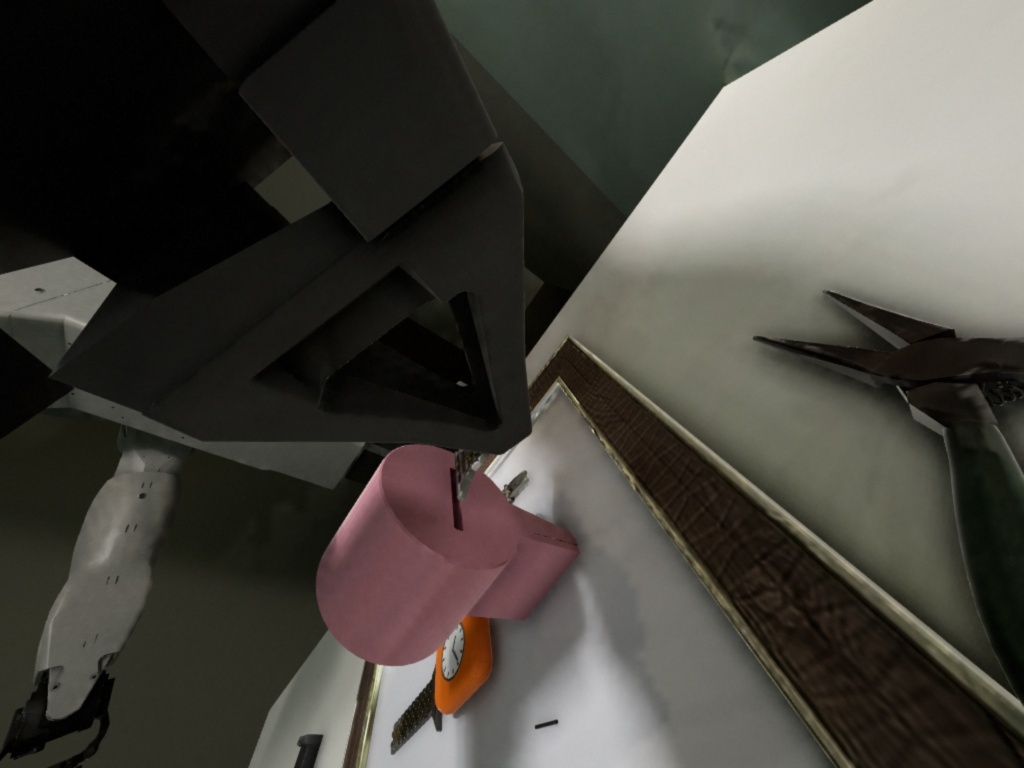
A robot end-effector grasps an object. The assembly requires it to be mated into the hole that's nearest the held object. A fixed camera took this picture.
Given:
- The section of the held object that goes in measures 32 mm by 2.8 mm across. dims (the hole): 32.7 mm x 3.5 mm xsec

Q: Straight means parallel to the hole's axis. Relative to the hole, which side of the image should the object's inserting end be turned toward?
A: Right

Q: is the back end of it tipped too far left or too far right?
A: right

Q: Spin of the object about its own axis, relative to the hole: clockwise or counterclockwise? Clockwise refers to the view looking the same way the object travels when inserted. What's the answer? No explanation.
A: Clockwise

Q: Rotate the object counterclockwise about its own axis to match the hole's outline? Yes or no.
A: Yes

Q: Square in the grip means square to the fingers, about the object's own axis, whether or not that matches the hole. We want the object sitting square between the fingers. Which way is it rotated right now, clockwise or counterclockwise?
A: Right now it's rotated clockwise, by 19°.

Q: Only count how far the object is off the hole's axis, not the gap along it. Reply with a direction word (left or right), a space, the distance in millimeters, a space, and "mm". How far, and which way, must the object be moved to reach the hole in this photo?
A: right 4 mm

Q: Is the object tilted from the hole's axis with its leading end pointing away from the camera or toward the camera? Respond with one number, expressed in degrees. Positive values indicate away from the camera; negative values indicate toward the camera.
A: -7

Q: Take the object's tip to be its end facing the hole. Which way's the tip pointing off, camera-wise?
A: Toward the camera.

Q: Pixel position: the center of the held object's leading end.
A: (457, 474)

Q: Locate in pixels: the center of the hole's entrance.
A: (455, 495)

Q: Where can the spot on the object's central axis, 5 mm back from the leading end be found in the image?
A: (466, 464)

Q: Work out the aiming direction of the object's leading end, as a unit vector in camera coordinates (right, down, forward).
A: [-0.64, 0.76, 0.05]

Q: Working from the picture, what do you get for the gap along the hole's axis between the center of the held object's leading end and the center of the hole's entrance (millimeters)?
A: 7

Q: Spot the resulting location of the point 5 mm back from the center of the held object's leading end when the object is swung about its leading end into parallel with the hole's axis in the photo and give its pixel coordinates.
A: (465, 464)
